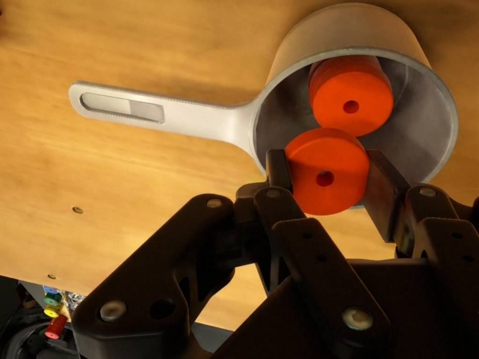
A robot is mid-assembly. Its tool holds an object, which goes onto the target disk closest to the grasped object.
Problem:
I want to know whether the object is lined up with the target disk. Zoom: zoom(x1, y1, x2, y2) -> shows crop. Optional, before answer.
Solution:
zoom(210, 20, 430, 240)
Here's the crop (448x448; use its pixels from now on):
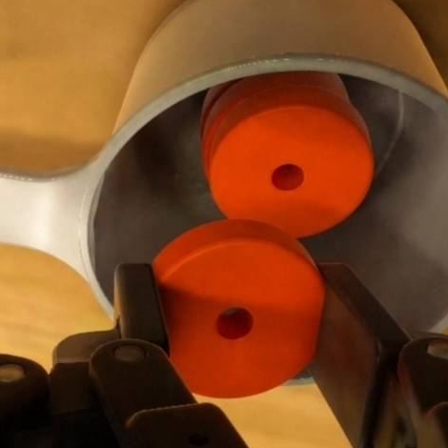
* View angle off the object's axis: 31°
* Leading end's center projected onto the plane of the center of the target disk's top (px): [230, 192]
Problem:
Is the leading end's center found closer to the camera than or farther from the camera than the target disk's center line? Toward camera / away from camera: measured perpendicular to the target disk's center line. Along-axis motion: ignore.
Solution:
Farther
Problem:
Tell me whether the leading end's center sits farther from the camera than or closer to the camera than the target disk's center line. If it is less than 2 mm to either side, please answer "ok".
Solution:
Farther
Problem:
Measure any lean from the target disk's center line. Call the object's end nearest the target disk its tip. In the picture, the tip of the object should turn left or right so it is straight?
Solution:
right
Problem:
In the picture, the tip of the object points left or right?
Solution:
left
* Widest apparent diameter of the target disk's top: 166 px
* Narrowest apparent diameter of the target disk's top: 132 px
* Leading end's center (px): [227, 299]
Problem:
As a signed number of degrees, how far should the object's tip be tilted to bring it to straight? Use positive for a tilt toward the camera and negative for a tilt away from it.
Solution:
+12°
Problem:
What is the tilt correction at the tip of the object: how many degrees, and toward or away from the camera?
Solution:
12° toward the camera
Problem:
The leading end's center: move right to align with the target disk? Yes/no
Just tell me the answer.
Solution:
Yes
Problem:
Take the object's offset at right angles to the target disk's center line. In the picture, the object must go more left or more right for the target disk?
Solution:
More right
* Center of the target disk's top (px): [289, 177]
